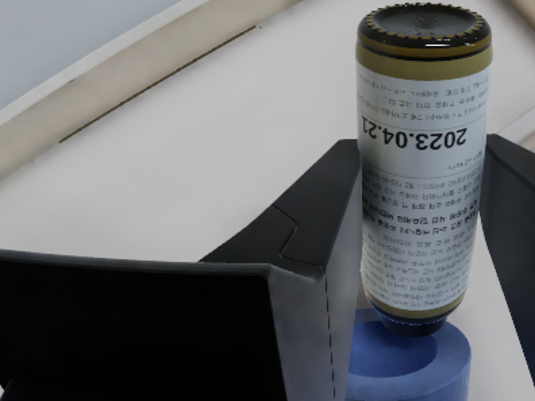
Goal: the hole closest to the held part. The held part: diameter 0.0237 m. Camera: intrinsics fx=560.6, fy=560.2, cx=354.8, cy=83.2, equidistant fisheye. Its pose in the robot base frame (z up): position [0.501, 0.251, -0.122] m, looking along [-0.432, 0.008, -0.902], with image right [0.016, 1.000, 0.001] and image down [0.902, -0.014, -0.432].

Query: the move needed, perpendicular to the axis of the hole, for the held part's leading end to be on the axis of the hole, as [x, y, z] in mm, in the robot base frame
[5.0, -8.0, 8.8]
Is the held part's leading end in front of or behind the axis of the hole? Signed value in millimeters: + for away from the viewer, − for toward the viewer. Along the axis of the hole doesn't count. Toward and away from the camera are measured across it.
11
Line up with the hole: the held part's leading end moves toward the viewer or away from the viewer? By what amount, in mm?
11 mm toward
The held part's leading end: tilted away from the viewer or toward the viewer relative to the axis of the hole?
Away
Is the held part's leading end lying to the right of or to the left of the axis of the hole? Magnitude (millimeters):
7 mm right
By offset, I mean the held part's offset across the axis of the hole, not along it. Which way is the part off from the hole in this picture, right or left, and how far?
Right, 7 mm
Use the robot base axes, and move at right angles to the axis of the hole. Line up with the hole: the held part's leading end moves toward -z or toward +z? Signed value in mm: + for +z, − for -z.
9
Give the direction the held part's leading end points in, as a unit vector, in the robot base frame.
[0.64, 0.02, -0.76]
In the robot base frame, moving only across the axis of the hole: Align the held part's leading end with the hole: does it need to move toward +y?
No
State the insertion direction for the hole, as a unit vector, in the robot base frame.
[0.87, 0.00, -0.50]
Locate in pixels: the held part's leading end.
(413, 311)
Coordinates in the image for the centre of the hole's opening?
(381, 346)
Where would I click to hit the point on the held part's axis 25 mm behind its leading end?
(417, 229)
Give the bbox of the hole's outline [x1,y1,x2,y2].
[324, 320, 438, 377]
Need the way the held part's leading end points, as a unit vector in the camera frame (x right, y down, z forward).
[0.03, 0.91, 0.41]
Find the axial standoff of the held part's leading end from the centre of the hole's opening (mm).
3
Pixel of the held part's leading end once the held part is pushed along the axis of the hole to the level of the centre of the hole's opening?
(413, 323)
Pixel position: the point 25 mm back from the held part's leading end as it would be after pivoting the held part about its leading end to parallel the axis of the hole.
(415, 210)
